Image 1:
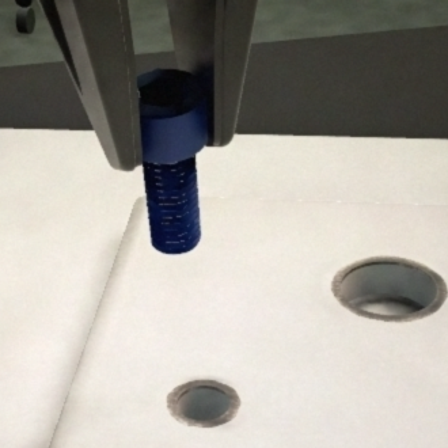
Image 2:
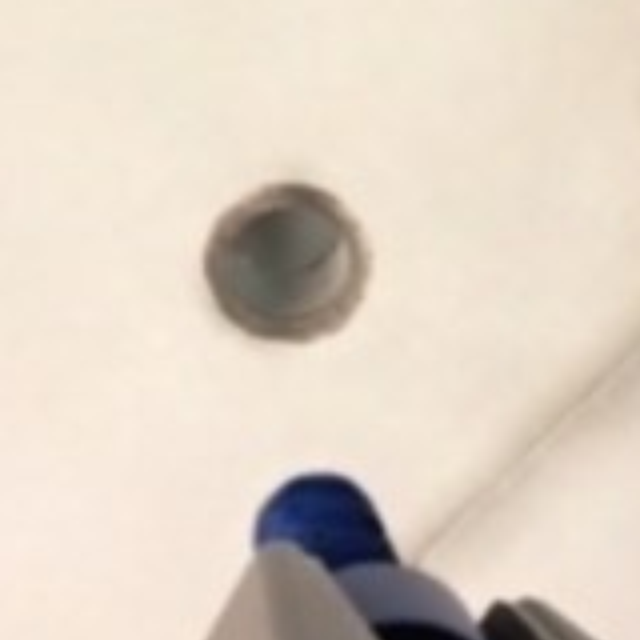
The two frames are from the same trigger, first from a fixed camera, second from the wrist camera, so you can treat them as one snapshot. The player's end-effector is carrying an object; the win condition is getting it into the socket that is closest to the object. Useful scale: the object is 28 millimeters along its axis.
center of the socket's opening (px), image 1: [203, 402]
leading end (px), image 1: [176, 239]
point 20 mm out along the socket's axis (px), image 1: [198, 310]
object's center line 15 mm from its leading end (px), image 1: [169, 165]
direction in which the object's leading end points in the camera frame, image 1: [0.09, 0.69, 0.72]
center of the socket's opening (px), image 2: [288, 264]
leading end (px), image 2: [314, 530]
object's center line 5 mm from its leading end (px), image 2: [326, 561]
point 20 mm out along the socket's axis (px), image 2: [298, 381]
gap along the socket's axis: 31.7 mm
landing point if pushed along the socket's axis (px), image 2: [295, 320]
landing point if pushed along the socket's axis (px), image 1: [185, 390]
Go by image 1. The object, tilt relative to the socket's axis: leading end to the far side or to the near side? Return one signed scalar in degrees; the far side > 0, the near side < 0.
9
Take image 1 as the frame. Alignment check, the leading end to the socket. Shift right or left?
right
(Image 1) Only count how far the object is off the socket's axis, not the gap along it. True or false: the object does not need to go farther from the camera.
True
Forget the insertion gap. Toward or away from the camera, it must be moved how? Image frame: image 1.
Toward the camera
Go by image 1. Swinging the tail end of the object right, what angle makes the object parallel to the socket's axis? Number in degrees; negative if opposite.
1
